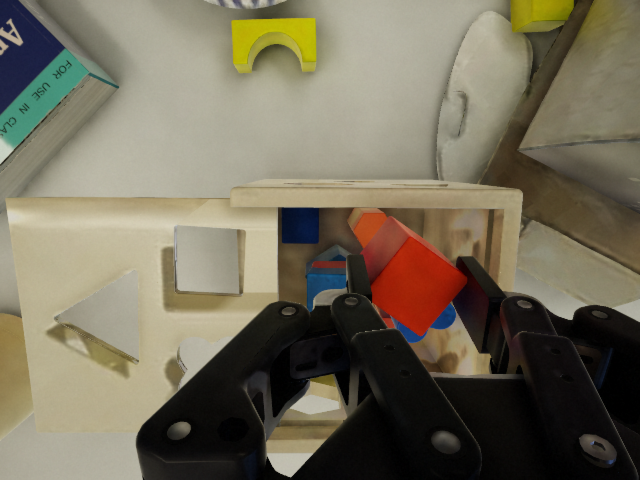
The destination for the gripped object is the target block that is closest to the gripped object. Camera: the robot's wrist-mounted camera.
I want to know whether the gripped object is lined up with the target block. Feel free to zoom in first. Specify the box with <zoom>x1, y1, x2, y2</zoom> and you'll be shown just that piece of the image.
<zoom>330, 200, 450, 320</zoom>
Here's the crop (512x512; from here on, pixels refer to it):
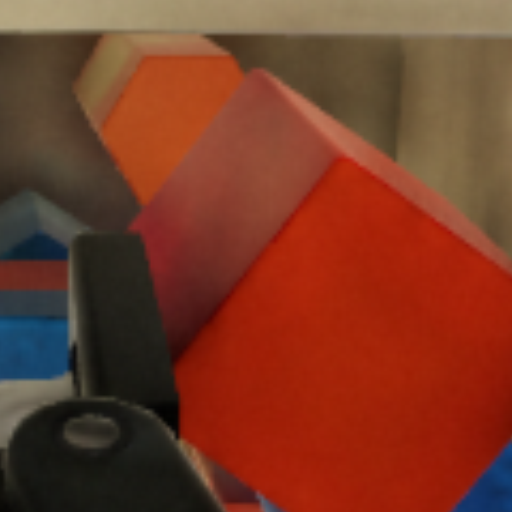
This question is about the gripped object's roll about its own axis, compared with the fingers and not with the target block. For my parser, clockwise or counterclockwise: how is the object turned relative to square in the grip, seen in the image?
clockwise
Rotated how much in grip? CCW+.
-35°
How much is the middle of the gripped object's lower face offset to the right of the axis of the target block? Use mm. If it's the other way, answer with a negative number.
1
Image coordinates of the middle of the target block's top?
[187, 131]
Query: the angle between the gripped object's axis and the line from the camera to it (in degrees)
15°
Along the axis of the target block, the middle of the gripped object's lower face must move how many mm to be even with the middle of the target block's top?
Can't tell exactly from nearly end-on: probably 50 to 79 mm. A side view would help.
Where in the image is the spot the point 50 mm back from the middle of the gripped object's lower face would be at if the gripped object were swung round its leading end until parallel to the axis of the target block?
[382, 338]
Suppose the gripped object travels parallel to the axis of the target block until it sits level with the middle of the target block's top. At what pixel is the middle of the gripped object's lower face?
[193, 139]
